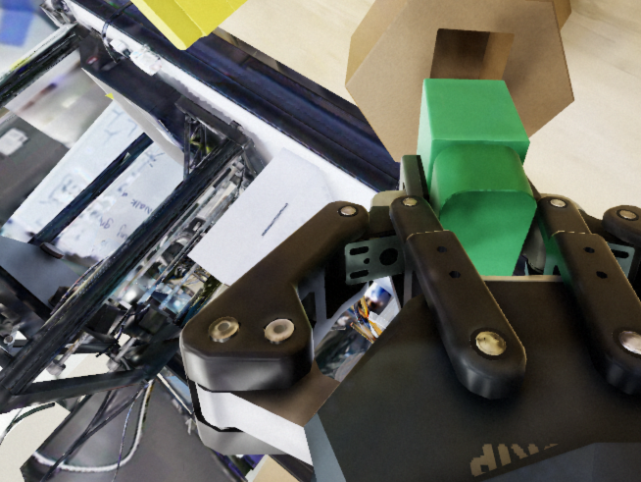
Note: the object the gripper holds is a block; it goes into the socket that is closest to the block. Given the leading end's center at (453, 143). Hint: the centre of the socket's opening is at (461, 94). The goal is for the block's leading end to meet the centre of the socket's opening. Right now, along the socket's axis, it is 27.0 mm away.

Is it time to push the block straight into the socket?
No. Tilt the block's back end 4° away from the camera, pivoting on its leading end. Turn it 2° clockwise, as seen from its back end. Move the block 0.74 cm right and 0.45 cm toward the camera. Then guide it straight in.

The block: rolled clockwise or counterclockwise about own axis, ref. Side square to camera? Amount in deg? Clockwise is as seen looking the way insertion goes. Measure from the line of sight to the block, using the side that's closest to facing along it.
Clockwise, 16°
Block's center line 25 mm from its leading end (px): (461, 184)
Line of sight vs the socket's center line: 37°
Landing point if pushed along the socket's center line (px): (447, 105)
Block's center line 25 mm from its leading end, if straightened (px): (461, 187)
